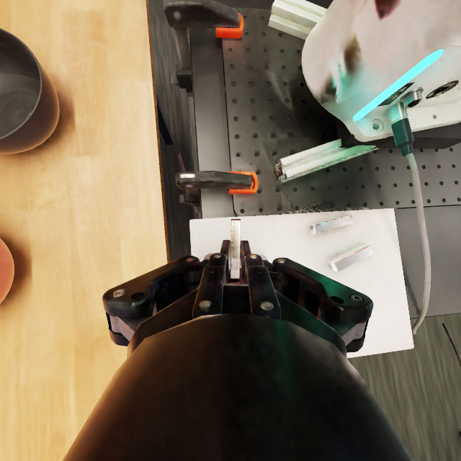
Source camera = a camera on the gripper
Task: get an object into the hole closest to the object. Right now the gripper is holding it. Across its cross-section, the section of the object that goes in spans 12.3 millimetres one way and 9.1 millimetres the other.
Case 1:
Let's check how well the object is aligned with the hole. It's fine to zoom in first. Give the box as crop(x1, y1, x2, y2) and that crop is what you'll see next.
crop(190, 210, 290, 310)
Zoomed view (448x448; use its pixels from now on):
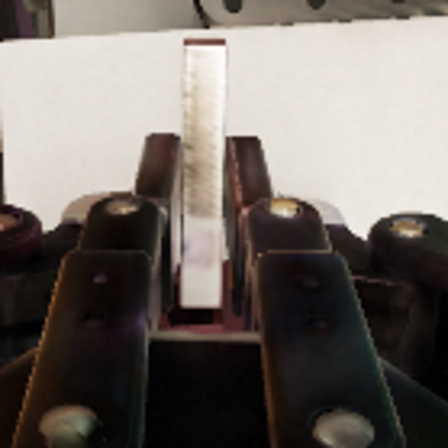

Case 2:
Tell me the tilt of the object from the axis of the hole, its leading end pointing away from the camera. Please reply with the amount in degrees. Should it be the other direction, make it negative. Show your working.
If it were straight, the object would be seen about 54° from end-on
It's seen about 64° from end-on
Its tail end leans 64 - 54 = 10° away from the camera, so its leading end points toward the camera
Answer: -10

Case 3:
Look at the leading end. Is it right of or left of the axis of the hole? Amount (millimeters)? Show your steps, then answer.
Leading end at (200, 297), hole at (192, 303)
Gap along the axis ≈ 1.3 mm
Pushed straight in, it lands at (200, 302)
Its miss has a component of 7.3 px right
Scale that way ≈ 4.49 px/mm
Offset = 7.3 / 4.49 = 1.6 mm
Answer: right, 1.6 mm

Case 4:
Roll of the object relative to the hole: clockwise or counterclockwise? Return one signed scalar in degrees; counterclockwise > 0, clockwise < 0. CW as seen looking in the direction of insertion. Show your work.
Across its leading end, its midline runs from (179, 297) to (220, 298)
Matched to the hole, that would run from (179, 298) to (220, 296)
So it's rolled about 8° clockwise
Answer: -8

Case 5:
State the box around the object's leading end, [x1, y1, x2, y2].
[179, 286, 221, 309]

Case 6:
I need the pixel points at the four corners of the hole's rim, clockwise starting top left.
(162, 285), (214, 281), (225, 323), (169, 327)

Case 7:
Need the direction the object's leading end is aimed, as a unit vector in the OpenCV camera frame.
[-0.01, 0.98, 0.20]

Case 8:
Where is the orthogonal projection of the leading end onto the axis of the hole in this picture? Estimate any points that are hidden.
(192, 298)

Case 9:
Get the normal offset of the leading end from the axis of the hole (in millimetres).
1.6 mm
